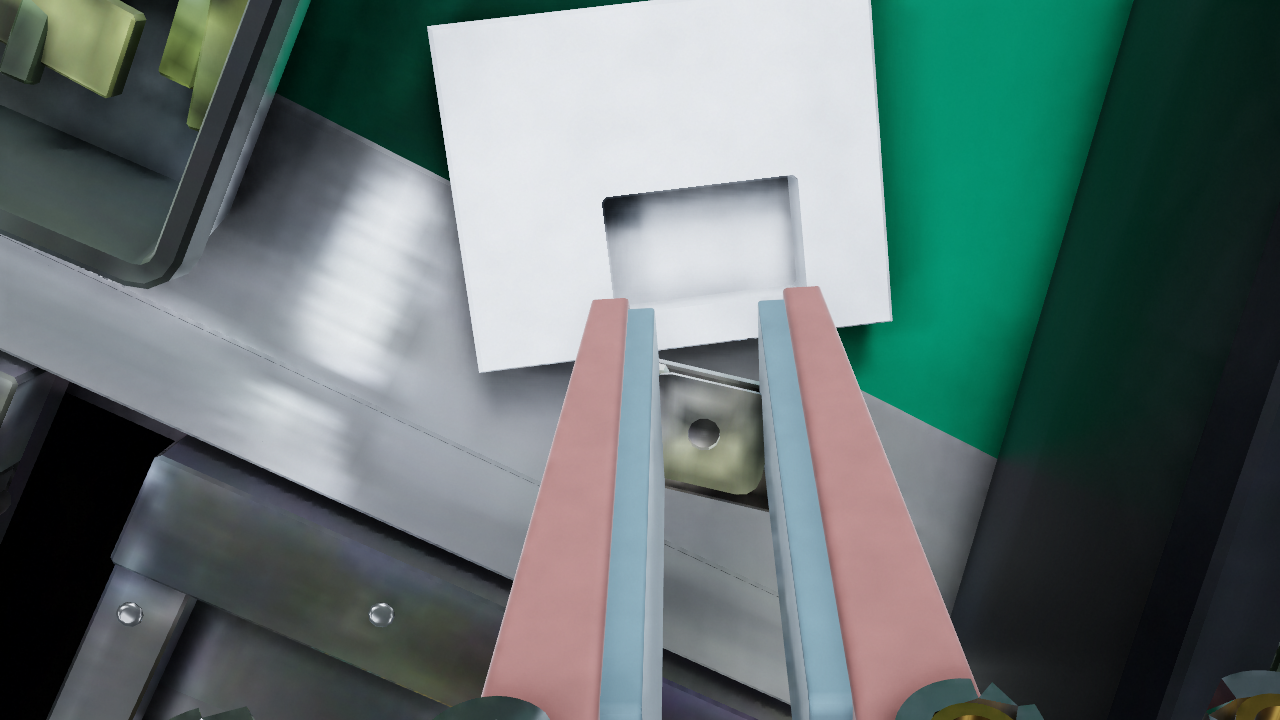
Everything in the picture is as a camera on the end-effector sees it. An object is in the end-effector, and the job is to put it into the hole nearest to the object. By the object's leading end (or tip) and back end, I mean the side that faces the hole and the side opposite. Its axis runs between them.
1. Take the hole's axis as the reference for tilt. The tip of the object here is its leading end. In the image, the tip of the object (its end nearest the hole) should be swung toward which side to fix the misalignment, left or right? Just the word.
left

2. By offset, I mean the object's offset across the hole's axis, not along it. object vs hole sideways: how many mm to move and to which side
4.0 mm, right

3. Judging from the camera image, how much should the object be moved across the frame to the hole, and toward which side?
4.0 mm toward the right

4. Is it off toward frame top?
No

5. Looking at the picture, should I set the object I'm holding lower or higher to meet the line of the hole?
higher

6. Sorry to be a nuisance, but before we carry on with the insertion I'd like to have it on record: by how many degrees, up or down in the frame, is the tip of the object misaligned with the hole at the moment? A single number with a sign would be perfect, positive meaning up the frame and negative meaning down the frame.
-6.8°

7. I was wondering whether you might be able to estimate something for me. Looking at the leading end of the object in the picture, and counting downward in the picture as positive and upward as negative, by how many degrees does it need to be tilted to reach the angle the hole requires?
-6.8°

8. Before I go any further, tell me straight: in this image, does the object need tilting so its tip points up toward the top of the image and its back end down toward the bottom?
Yes

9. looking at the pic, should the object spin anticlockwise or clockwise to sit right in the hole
anticlockwise
